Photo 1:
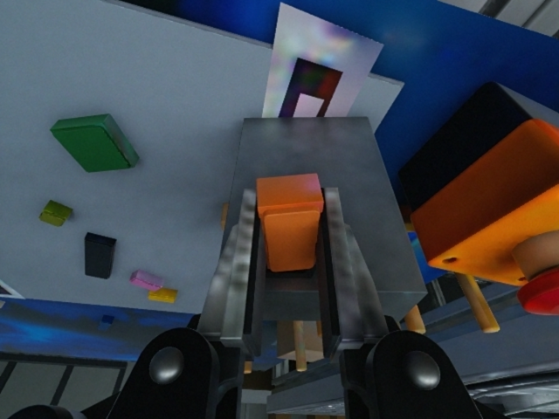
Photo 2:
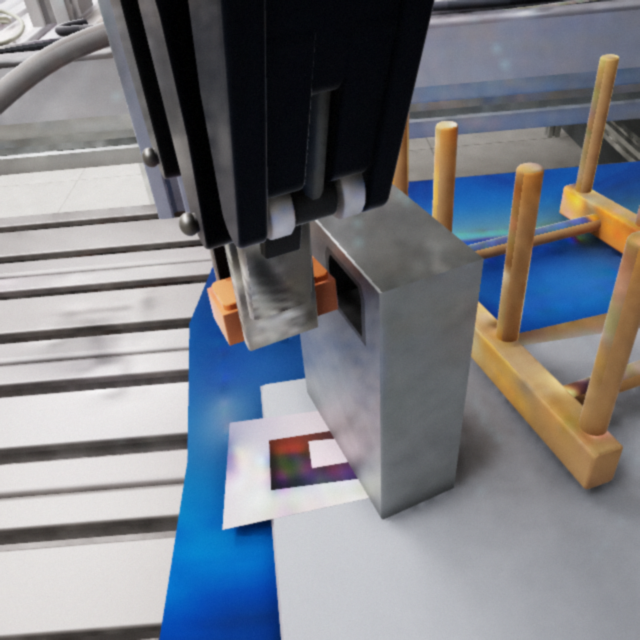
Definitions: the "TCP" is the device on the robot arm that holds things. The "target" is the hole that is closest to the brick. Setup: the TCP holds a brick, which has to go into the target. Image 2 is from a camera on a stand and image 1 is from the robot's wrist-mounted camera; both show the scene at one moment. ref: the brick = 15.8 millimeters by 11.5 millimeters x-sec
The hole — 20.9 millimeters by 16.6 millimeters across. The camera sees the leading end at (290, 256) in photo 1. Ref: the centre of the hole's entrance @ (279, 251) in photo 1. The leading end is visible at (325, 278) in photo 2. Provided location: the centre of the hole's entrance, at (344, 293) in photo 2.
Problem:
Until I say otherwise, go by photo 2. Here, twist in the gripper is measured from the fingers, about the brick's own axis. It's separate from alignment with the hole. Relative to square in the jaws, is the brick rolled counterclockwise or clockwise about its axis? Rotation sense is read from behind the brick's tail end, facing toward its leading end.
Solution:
counterclockwise
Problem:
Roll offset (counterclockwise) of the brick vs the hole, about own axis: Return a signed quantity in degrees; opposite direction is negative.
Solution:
6
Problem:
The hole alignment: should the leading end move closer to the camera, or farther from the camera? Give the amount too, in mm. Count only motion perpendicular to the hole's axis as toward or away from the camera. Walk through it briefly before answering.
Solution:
Photo 2: leading end at (325, 278), hole at (344, 293)
Photo 1: leading end at (290, 256), hole at (279, 251)
Let g be the gap along the axis, d the offset away from photo 2's camera, and s the offset downward in photo 2
s ≈ -5.7 mm
In photo 2 it looks 3.9 mm out along the axis: 0.95 g + 0.32 d + 0.01 s = 3.9
In photo 1 it looks 3.6 mm across the axis (right is positive): 0.81 d - 0.58 s = 3.6
Solving: g = 4.0 mm, d = 0.4 mm
Answer: closer, 0.4 mm
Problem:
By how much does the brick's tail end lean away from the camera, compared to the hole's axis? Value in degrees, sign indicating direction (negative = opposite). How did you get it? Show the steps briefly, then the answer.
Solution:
If it were straight, the brick would be seen about 73° from end-on
It's seen about 72° from end-on
Its tail end leans 73 - 72 = 1° closer to the camera, so its leading end points farther from the camera
Answer: -1
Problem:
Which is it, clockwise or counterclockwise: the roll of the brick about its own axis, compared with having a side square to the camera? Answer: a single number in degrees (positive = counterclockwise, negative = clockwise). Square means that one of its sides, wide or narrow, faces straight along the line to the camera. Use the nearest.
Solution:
-32
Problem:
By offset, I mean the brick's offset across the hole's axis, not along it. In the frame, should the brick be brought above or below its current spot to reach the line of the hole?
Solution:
Below
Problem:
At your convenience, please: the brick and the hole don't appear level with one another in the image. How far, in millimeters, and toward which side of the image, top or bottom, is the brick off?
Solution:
Toward the top, 5.7 mm
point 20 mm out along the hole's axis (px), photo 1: (277, 217)
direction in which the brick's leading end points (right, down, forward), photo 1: [0.04, 0.63, 0.78]
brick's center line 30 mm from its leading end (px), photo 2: (223, 311)
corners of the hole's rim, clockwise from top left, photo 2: (327, 251), (360, 290), (362, 337), (331, 296)
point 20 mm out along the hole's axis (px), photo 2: (278, 315)
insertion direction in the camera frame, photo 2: [0.91, -0.31, 0.27]
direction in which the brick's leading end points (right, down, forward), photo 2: [0.91, -0.31, 0.29]
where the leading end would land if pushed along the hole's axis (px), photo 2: (338, 274)
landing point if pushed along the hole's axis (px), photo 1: (290, 262)
